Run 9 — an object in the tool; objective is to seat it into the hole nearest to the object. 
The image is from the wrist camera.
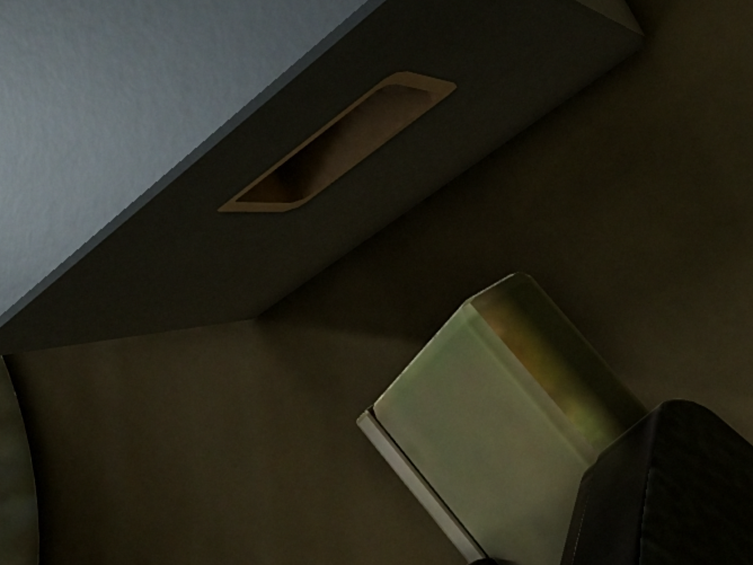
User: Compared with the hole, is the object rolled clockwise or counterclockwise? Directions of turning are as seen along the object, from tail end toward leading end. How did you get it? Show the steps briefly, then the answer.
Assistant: Across its leading end, its midline runs from x=385, y=401 to x=495, y=278
Matched to the hole, that would run from x=368, y=411 to x=510, y=271
So it's rolled about 15° counterclockwise
Answer: Counterclockwise
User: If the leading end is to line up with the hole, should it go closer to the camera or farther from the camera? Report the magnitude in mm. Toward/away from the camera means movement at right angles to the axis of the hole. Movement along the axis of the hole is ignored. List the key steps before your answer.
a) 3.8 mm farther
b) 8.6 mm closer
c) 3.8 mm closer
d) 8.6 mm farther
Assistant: Leading end at x=436, y=344, hole at x=338, y=148
Gap along the axis ≈ 17.2 mm
Pushed straight in, it lands at x=330, y=129
Its miss has a component of 19.6 px closer to the camera
Scale that way ≈ 5.18 px/mm
Offset = 19.6 / 5.18 = 3.8 mm
Answer: a
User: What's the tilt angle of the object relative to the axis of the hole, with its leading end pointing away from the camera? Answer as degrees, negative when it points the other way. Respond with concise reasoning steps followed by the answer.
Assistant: If it were straight, the object would be seen about 82° from end-on
It's seen about 82° from end-on
Its tail end leans 82 - 82 = 0°
Answer: 0
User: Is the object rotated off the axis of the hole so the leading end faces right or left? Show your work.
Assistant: Leading end at x=436, y=344
10 mm back along its center line: x=531, y=458
If it were straight, that would be at x=501, y=478
The difference has a component of 35.6 px right
At about 15.04 px/mm, that's 35.6 / 15.04 = 2.4 mm
Its tail end leans asin(2.4 / 10) = 14° that way, so its leading end points left
Answer: Left
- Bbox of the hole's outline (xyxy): [233, 81, 443, 203]
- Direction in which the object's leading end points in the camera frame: [-0.64, -0.75, 0.15]
